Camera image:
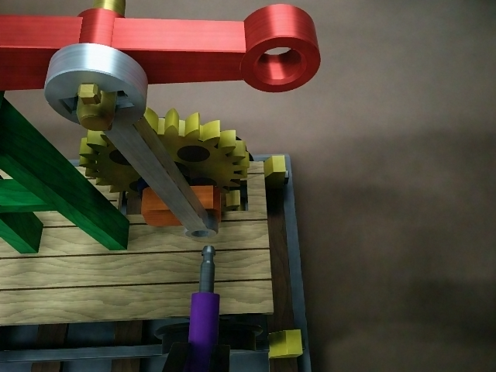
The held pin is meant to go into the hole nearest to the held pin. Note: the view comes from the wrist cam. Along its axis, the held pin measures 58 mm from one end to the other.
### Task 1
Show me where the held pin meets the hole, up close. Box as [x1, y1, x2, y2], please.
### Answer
[160, 190, 280, 310]
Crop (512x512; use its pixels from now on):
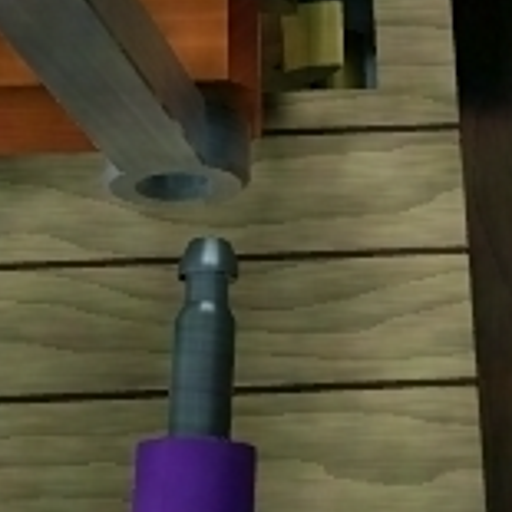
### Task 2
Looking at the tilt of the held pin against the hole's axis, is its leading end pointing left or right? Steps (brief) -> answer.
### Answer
Leading end at [210, 242]
20 mm back along its center line: [197, 449]
If it were straight, that would be at [211, 447]
The difference has a component of 13.1 px left
At about 10.68 px/mm, that's 13.1 / 10.68 = 1.2 mm
Its back end leans asin(1.2 / 20) = 3° that way, so its leading end points right
So: Right
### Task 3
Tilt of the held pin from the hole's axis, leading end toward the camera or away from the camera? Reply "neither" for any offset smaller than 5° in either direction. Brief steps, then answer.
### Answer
If it were straight, the held pin would be seen about 73° from end-on
It's seen about 75° from end-on
Its back end leans 75 - 73 = 2° away from the camera, so its leading end points toward the camera
So: neither
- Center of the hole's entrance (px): [175, 186]
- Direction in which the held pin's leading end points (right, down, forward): [0.02, -0.92, 0.40]
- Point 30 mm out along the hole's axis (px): [174, 491]
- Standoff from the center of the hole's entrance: 6.4 mm
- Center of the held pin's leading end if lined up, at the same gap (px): [175, 247]
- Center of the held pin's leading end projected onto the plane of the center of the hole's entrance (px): [210, 180]
